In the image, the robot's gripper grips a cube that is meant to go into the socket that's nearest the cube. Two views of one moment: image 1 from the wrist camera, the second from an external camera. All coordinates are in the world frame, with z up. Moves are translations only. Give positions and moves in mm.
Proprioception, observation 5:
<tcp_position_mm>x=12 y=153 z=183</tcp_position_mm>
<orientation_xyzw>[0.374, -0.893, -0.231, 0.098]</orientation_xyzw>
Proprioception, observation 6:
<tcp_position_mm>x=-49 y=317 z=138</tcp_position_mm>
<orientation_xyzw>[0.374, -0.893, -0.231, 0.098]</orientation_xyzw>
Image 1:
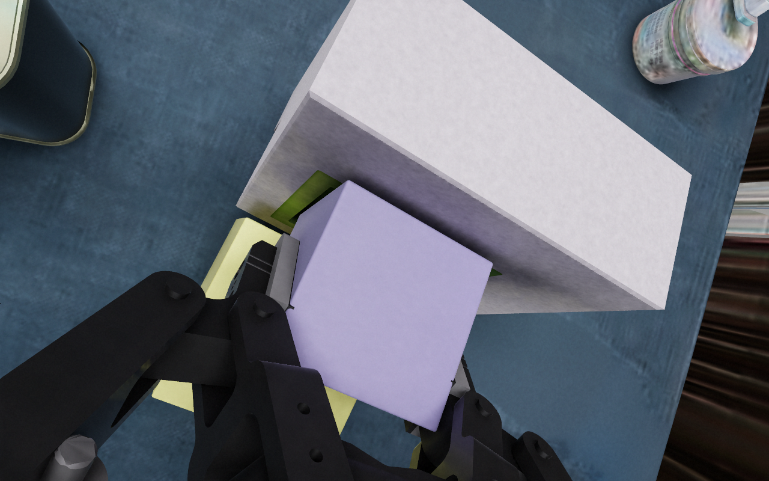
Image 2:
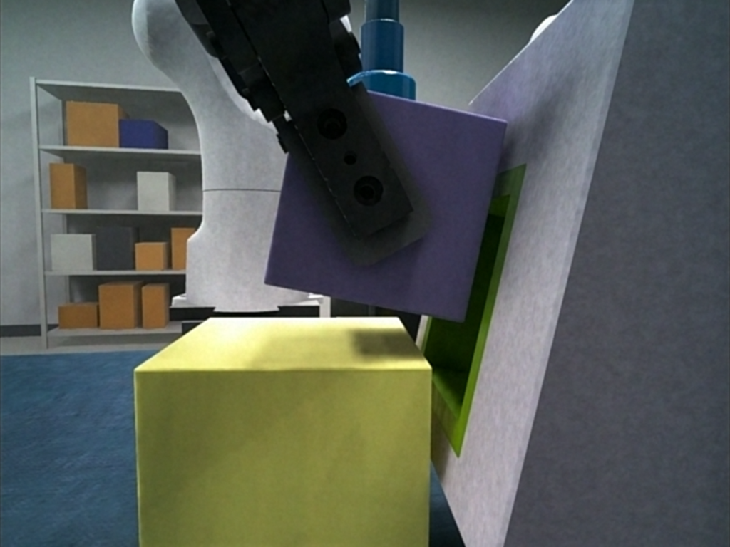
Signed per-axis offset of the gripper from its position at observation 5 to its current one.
x=-61 y=164 z=-45
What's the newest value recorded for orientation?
[0.374, -0.893, -0.231, 0.098]
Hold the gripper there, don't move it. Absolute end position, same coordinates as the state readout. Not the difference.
x=-49 y=317 z=138
